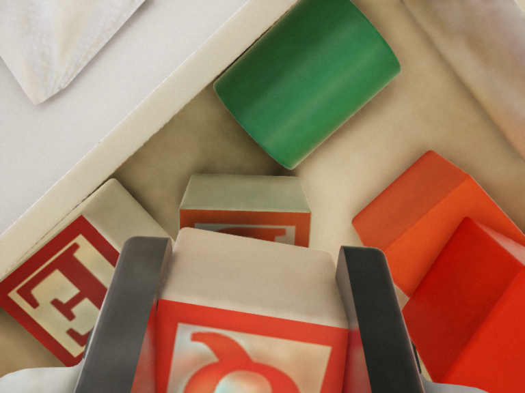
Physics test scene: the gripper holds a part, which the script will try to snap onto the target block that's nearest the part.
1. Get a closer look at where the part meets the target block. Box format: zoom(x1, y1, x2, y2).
zoom(140, 103, 430, 393)
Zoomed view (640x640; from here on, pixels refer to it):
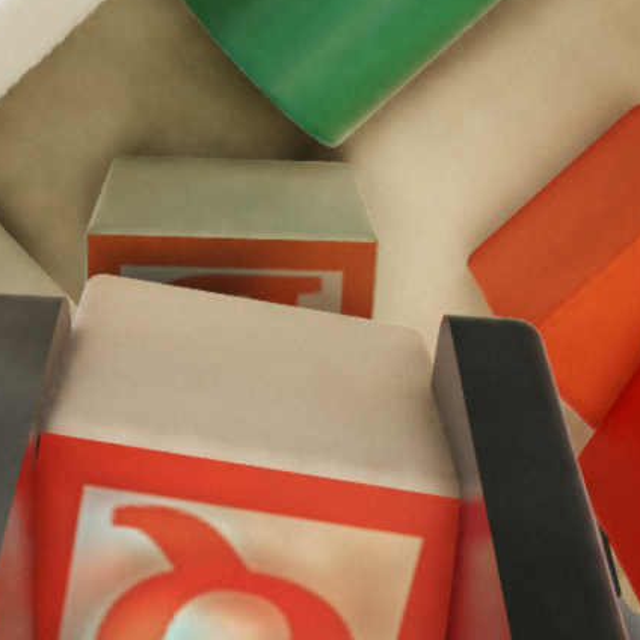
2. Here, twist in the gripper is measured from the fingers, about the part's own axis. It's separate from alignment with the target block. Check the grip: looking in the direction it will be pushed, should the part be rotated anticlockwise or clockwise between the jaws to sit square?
It should be rotated anticlockwise between the jaws.
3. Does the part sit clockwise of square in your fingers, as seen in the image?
Yes
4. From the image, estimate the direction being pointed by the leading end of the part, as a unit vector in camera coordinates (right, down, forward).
[-0.02, -0.29, 0.96]
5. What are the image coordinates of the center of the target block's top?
(228, 370)
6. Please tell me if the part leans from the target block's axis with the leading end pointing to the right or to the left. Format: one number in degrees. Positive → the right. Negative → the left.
0.1
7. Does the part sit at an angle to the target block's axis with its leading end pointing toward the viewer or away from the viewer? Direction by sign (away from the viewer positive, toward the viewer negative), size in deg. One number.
0.3
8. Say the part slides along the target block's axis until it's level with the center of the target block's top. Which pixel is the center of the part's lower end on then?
(229, 372)
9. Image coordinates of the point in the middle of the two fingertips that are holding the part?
(248, 396)
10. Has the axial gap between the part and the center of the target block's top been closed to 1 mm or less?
no
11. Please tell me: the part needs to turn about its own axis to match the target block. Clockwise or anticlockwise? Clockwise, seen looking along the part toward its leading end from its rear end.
anticlockwise
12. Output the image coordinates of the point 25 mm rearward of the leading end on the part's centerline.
(225, 616)
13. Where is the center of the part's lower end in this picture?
(228, 449)
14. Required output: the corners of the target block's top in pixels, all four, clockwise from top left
(82, 228), (382, 237), (363, 500), (84, 494)
